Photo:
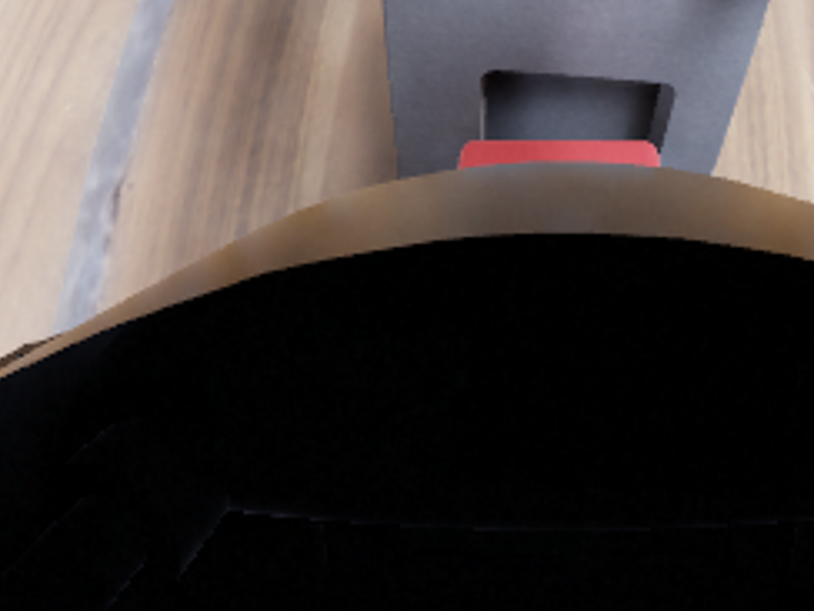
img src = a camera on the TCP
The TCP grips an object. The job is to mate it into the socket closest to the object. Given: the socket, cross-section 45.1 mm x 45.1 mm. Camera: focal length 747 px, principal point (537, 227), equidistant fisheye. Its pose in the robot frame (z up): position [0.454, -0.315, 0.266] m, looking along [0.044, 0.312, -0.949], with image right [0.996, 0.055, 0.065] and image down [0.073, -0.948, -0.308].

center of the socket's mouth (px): (571, 146)
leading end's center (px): (558, 206)
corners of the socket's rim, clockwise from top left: (481, 69), (678, 84), (645, 210), (479, 199)
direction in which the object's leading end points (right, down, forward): [0.02, -0.71, 0.71]
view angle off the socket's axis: 45°
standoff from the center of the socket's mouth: 19.8 mm
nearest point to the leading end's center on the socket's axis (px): (571, 207)
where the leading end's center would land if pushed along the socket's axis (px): (559, 145)

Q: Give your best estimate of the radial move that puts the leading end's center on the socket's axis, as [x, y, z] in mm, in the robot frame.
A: [2.9, 0.0, 0.0]

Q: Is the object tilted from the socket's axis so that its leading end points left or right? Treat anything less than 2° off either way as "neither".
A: neither

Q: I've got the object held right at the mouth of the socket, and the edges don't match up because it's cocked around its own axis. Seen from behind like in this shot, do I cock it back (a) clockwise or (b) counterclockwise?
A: a

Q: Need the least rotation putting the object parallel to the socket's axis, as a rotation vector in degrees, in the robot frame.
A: [6, 0, 0]

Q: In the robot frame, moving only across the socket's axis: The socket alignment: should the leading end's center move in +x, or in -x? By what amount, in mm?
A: +x, 2.9 mm

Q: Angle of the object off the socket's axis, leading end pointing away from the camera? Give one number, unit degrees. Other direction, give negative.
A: +6

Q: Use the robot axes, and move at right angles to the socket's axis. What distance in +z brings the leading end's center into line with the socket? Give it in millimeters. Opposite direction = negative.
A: 0.0
